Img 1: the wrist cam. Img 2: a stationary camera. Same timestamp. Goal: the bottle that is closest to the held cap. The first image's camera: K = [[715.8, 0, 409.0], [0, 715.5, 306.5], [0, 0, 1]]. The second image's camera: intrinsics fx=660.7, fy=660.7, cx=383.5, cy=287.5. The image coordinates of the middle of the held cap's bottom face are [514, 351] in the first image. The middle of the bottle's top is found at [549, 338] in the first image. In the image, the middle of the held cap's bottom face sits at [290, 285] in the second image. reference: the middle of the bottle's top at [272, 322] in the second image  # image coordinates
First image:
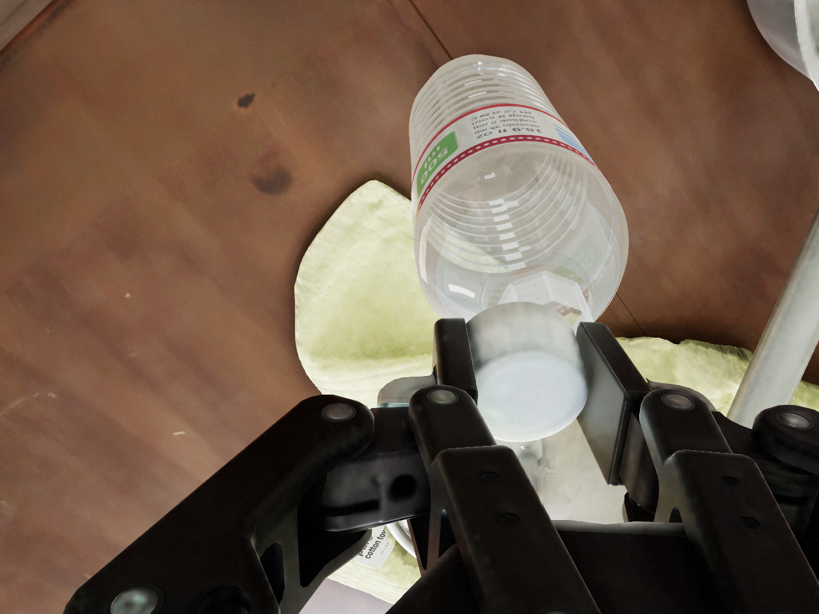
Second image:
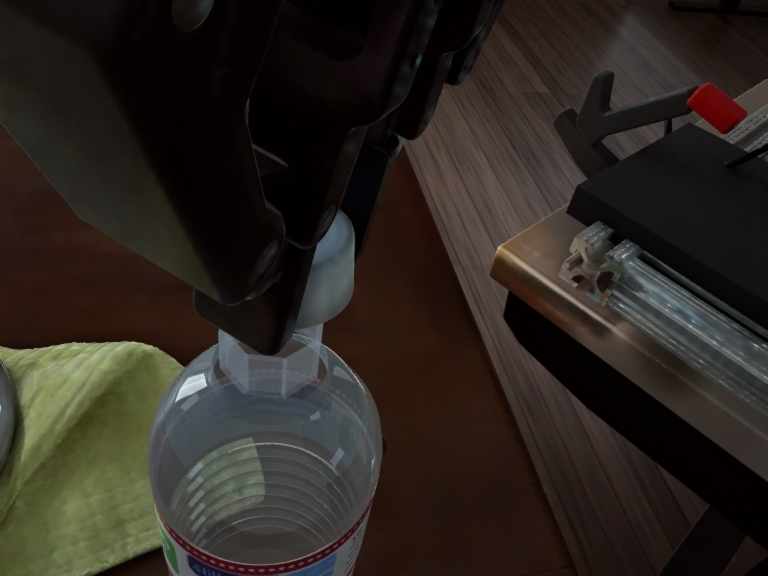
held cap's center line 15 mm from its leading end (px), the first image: [522, 393]
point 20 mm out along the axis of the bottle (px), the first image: [566, 388]
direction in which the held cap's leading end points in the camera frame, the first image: [-0.01, -0.58, 0.81]
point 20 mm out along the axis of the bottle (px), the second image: [275, 257]
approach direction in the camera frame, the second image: [-0.14, 0.71, 0.69]
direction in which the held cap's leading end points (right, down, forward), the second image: [-0.06, 0.74, 0.66]
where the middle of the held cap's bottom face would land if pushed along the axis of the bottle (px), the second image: [289, 297]
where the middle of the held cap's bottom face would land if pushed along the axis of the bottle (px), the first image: [511, 342]

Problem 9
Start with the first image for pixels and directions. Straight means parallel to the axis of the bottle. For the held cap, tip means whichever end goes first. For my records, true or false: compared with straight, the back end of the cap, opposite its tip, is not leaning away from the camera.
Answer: False

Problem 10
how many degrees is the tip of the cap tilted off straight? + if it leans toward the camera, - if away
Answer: +5°

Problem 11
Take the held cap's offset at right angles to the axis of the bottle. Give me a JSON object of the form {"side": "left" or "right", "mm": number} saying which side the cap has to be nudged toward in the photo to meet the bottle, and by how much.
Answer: {"side": "right", "mm": 9.0}

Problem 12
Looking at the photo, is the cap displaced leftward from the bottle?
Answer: Yes

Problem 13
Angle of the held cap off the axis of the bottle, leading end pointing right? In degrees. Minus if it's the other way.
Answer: 2

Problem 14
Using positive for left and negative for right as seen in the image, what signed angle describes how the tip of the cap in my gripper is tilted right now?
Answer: -2°

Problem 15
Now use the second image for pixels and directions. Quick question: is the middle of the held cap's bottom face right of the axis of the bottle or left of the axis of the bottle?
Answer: right

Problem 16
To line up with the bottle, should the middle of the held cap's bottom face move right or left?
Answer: left

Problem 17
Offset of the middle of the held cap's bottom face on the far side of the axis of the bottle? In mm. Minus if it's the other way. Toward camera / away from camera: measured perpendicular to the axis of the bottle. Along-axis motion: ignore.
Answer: 8.5
